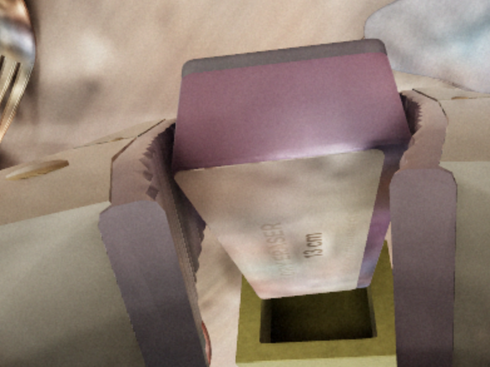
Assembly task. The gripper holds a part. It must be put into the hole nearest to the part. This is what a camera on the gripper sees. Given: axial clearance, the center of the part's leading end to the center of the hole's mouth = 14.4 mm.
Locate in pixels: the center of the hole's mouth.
x=316, y=301

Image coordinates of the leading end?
x=310, y=259

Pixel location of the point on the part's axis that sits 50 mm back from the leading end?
x=305, y=221

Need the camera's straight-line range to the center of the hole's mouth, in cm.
21.5 cm

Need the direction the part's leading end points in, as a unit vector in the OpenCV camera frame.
[0.07, 0.53, 0.84]

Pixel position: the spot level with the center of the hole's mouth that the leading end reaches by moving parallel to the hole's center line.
x=313, y=270

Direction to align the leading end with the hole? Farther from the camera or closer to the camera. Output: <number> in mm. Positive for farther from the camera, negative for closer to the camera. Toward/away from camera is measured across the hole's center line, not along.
-16.1

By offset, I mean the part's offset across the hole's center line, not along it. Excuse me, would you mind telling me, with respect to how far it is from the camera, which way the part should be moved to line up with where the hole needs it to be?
Nearer the camera

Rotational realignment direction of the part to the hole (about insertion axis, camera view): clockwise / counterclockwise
clockwise

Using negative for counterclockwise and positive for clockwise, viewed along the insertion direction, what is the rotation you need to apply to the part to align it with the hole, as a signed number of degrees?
+3°

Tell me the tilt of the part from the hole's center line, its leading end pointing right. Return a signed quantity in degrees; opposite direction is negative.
-1

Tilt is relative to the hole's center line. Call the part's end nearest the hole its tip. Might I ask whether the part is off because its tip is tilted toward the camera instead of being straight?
No

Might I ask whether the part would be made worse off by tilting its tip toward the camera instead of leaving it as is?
No
